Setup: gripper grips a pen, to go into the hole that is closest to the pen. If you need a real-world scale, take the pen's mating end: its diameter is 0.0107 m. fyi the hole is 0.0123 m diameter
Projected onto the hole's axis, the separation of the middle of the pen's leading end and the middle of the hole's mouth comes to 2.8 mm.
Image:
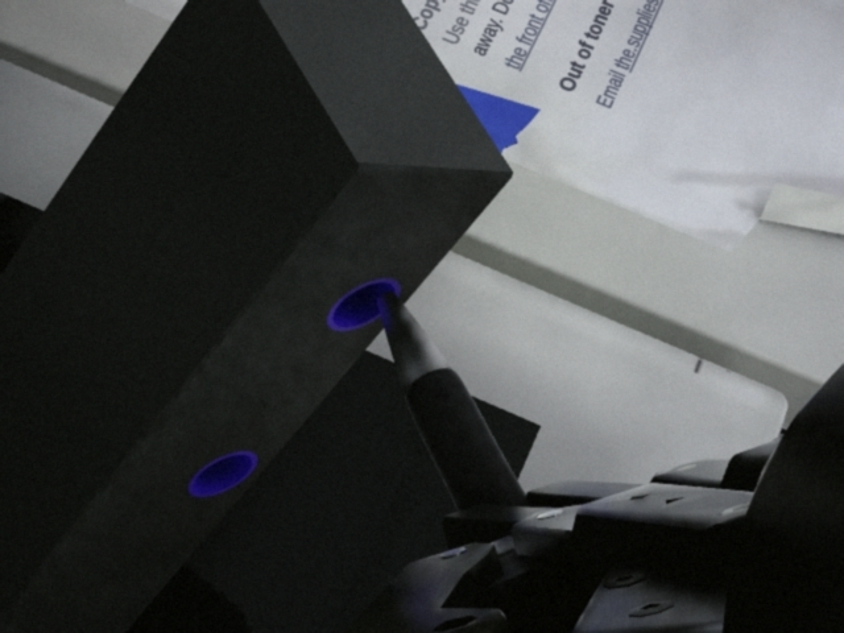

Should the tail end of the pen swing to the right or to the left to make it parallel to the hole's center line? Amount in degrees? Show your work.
Leading end at (385, 297)
30 mm back along its center line: (457, 437)
If it were straight, that would be at (467, 433)
The difference has a component of 10.0 px to the left
At about 5.97 px/mm, that's 10.0 / 5.97 = 1.7 mm
Its tail end leans asin(1.7 / 30) = 3° that way, so its leading end points to the right
Answer: 3° right
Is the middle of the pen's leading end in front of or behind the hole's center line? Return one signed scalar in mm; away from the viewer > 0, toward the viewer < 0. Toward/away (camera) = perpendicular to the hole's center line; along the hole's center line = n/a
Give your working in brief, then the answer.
Leading end at (385, 297), hole at (364, 305)
Gap along the axis ≈ 2.8 mm
Pushed straight in, it lands at (378, 284)
Its miss has a component of 10.3 px toward the viewer
Scale that way ≈ 2.62 px/mm
Offset = 10.3 / 2.62 = 3.9 mm
Answer: -3.9
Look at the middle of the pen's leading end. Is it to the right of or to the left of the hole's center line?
Right
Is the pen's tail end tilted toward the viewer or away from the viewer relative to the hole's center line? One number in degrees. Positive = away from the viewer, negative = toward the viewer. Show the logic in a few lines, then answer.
Leading end at (385, 297)
30 mm back along its center line: (457, 437)
If it were straight, that would be at (467, 433)
The difference has a component of 1.4 px toward the viewer
At about 2.32 px/mm, that's 1.4 / 2.32 = 0.6 mm
Its tail end leans asin(0.6 / 30) = 1° that way, so its leading end points away from the viewer
Answer: -1
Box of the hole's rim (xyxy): [332, 282, 395, 327]
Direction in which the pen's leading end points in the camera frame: [-0.41, -0.79, 0.46]
